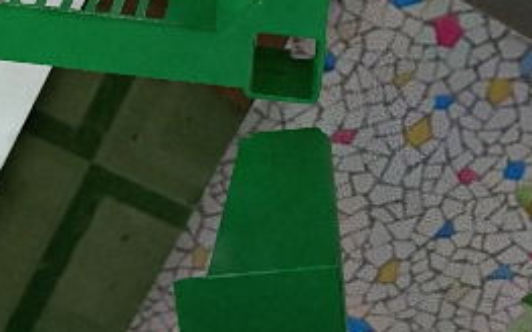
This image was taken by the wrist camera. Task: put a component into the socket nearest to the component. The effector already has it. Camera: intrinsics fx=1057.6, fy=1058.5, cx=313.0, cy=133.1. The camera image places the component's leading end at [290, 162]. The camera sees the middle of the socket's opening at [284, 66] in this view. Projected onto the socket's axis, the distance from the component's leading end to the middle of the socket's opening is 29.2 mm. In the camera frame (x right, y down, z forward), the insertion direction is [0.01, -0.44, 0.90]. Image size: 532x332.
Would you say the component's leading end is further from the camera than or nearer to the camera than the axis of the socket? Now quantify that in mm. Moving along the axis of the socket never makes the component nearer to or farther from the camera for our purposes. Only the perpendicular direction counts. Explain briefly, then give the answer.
Leading end at [290, 162], socket at [284, 66]
Gap along the axis ≈ 29.2 mm
Pushed straight in, it lands at [293, 107]
Its miss has a component of 40.6 px further from the camera
Scale that way ≈ 3.72 px/mm
Offset = 40.6 / 3.72 = 10.9 mm
=> Further, 10.9 mm
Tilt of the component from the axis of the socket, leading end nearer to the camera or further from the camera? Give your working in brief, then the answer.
Leading end at [290, 162]
50 mm back along its center line: [286, 237]
If it were straight, that would be at [282, 292]
The difference has a component of 50.7 px nearer to the camera
At about 4.68 px/mm, that's 50.7 / 4.68 = 10.8 mm
Its tail end leans asin(10.8 / 50) = 12° that way, so its leading end points further from the camera
=> Further
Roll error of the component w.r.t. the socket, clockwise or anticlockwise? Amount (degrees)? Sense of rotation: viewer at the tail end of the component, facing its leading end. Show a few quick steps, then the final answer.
Across its leading end, its midline runs from [255, 166] to [325, 159]
Matched to the socket, that would run from [255, 158] to [325, 166]
So it's rolled about 12° anticlockwise
=> Anticlockwise, 12°
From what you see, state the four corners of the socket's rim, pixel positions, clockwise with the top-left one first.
[254, 31], [321, 39], [313, 100], [248, 92]
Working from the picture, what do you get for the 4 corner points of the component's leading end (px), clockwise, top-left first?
[252, 132], [322, 126], [328, 193], [259, 199]
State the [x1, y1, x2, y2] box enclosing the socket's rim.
[248, 31, 321, 100]
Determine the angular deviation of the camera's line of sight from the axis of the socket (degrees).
23°
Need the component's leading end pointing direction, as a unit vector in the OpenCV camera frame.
[-0.01, -0.24, 0.97]
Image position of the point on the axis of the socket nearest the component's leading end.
[280, 117]
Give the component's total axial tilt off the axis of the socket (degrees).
13°
